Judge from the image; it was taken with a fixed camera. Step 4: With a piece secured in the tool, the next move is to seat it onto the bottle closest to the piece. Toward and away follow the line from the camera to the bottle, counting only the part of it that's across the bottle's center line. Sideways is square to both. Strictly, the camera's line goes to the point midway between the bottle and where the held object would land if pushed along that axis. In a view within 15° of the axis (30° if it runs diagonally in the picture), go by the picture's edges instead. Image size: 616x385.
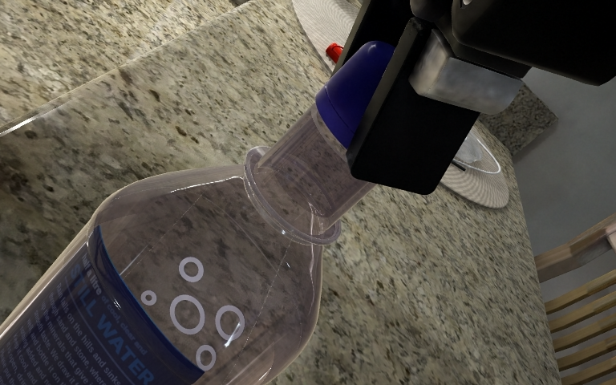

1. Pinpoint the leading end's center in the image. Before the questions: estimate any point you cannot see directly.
[360, 134]
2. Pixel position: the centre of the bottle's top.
[349, 140]
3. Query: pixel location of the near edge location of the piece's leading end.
[345, 149]
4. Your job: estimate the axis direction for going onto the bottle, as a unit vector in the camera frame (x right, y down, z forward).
[-0.65, 0.63, 0.43]
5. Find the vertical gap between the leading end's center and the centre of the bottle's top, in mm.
1.5
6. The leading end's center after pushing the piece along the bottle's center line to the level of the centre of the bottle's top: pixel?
[356, 138]
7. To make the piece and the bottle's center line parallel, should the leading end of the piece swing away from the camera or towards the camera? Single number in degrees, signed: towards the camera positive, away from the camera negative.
0
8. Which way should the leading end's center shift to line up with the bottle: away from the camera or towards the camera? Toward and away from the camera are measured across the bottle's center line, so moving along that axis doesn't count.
towards
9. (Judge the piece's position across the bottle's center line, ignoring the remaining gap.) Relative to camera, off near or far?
Far
